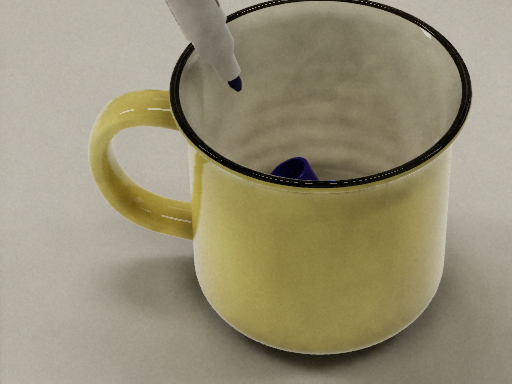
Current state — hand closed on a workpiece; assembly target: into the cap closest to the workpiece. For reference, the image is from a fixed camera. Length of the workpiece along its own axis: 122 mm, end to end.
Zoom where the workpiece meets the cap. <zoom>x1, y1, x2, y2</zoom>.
<zoom>150, 40, 350, 240</zoom>
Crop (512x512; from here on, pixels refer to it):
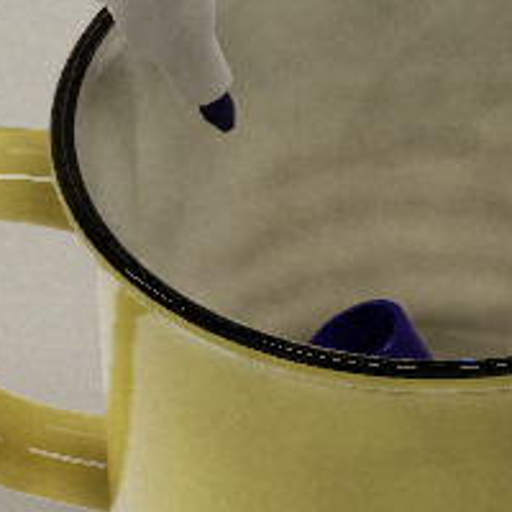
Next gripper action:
Swing the workpiece's back end 4° left and 8° away from the camera, pivoting on its leading end. Move the workpiece 2.8 mm towards the camera. Then push it straight in.
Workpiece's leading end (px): (229, 129)
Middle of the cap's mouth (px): (352, 338)
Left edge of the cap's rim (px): (310, 365)
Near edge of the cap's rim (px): (365, 359)
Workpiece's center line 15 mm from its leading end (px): (183, 44)
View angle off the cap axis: 60°
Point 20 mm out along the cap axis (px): (279, 228)
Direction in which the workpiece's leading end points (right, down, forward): [0.38, 0.68, 0.62]
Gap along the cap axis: 34.6 mm
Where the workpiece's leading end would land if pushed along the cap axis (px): (357, 322)
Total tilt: 9°
